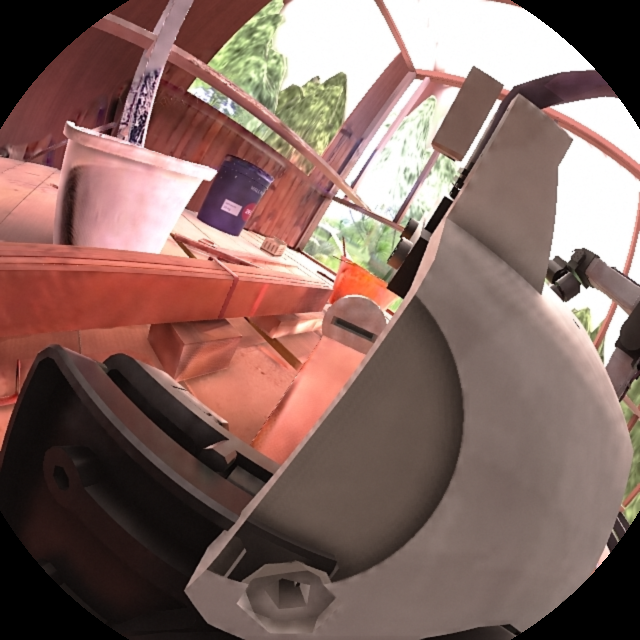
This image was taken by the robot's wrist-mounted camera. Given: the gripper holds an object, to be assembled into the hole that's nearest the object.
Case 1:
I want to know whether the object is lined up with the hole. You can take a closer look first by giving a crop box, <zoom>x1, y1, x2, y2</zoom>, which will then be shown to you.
<zoom>270, 280, 400, 410</zoom>
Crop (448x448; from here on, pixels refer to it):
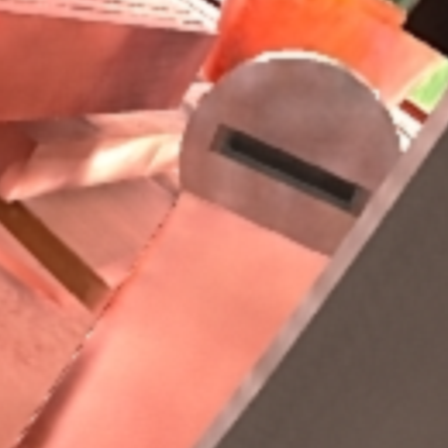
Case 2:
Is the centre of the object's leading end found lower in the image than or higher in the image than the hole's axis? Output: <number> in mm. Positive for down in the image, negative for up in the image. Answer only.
-16.5
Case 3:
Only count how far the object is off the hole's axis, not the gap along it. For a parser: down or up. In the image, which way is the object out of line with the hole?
up
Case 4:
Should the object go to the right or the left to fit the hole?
It should go to the left.
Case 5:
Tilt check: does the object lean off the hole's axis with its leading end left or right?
Right
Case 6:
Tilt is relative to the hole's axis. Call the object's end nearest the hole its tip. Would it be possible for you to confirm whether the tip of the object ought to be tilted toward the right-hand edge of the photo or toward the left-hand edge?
It ought to be tilted toward the left-hand edge.
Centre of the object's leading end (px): (281, 254)
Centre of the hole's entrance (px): (290, 170)
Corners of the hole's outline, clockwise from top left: (229, 128), (361, 188), (350, 211), (219, 152)
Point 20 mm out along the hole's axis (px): (289, 181)
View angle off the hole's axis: 14°
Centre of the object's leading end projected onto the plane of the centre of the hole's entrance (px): (298, 137)
